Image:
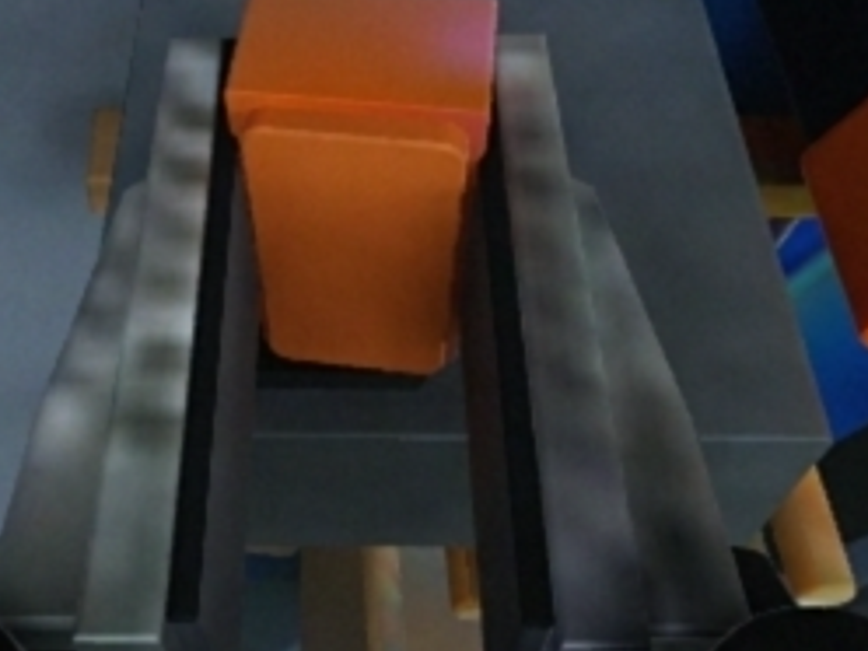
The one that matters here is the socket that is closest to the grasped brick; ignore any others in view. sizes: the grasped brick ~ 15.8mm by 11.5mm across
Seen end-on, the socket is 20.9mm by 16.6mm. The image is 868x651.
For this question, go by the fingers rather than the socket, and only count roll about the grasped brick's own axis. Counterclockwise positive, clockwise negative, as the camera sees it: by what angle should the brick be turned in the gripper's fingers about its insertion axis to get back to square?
7°
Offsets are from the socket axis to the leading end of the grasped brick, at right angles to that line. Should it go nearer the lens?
No
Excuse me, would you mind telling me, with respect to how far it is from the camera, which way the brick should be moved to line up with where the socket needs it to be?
Farther from the camera
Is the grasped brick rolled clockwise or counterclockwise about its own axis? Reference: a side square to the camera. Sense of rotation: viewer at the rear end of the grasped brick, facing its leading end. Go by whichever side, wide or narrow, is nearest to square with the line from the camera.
clockwise
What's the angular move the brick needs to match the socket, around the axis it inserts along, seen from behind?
7 degrees counterclockwise
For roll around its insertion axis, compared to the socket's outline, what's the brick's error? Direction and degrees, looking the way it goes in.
Clockwise 7°
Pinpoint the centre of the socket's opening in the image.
(305, 294)
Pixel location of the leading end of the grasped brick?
(363, 310)
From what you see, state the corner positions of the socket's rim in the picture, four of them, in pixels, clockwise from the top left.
(206, 224), (408, 224), (415, 372), (192, 370)
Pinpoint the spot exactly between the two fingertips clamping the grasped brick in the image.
(357, 157)
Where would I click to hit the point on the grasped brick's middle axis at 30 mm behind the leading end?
(362, 72)
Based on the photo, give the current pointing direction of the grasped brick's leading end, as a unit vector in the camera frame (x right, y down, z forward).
[0.04, 0.63, 0.78]
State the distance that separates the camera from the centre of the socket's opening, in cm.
10.9 cm
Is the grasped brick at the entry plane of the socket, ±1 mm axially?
no
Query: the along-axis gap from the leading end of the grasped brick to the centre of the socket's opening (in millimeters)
14 mm
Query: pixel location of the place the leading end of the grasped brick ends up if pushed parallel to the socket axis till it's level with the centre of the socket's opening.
(361, 384)
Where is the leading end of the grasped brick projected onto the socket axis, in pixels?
(301, 215)
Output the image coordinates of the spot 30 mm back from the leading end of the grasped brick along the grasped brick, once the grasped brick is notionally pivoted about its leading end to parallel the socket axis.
(370, 68)
